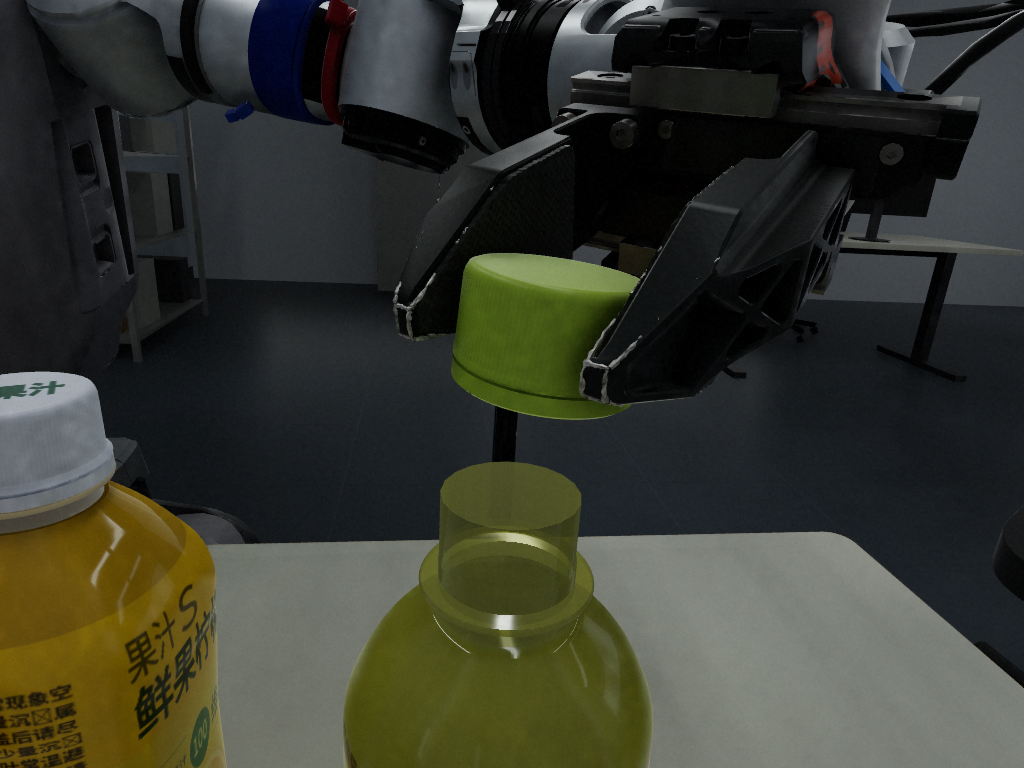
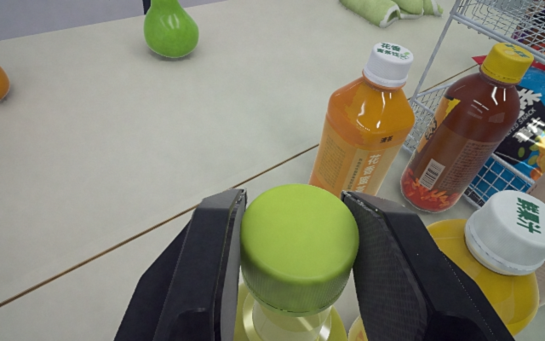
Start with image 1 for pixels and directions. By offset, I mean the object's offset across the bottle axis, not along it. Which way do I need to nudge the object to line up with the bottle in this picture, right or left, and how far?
Left, 3.8 mm
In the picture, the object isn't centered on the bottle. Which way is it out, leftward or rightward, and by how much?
Rightward, 3.8 mm
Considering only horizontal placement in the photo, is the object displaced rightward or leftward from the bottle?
It's displaced rightward.
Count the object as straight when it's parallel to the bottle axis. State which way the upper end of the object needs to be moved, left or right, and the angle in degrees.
Left, 5 degrees
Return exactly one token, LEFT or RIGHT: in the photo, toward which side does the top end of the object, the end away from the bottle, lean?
RIGHT
